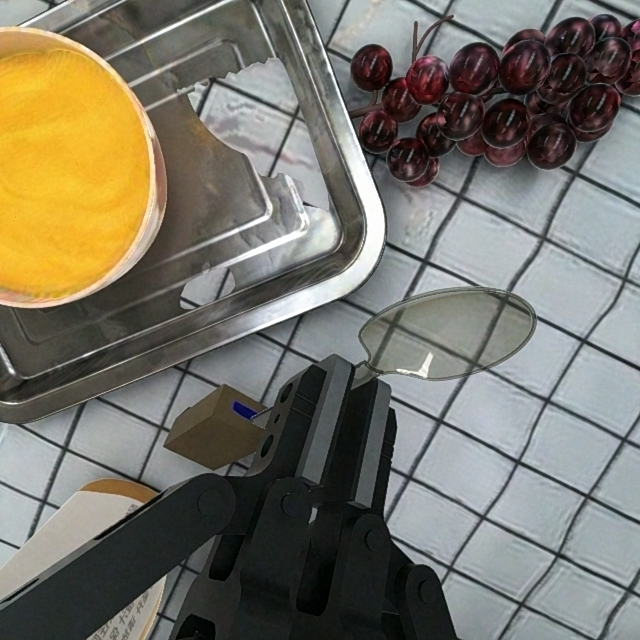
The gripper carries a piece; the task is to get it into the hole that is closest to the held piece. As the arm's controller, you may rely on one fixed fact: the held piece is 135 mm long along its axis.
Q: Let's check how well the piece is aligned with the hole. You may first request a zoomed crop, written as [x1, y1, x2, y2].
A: [200, 380, 300, 480]
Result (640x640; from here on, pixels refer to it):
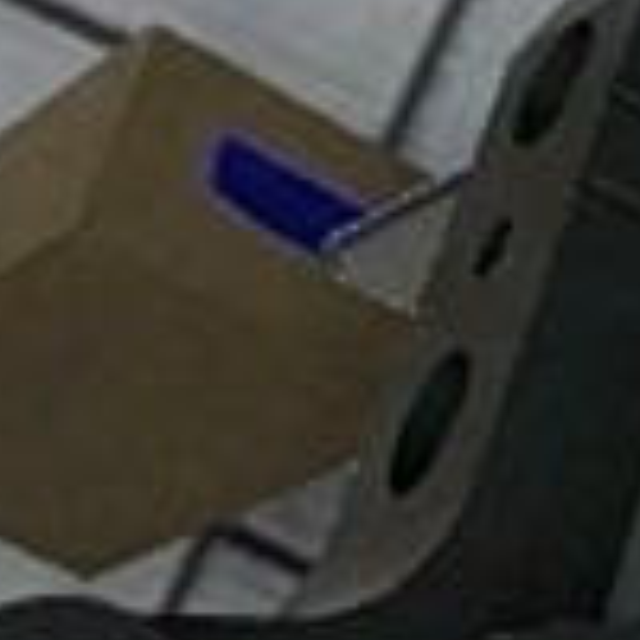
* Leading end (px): (370, 289)
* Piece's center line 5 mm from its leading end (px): (399, 274)
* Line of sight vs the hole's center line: 33°
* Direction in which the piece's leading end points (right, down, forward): [-0.49, 0.38, 0.78]
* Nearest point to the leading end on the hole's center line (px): (348, 178)
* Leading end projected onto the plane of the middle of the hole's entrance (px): (316, 317)
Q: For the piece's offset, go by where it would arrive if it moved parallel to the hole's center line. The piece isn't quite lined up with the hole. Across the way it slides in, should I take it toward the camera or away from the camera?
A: away
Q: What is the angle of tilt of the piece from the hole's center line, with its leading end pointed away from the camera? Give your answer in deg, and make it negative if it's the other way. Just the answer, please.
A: 9
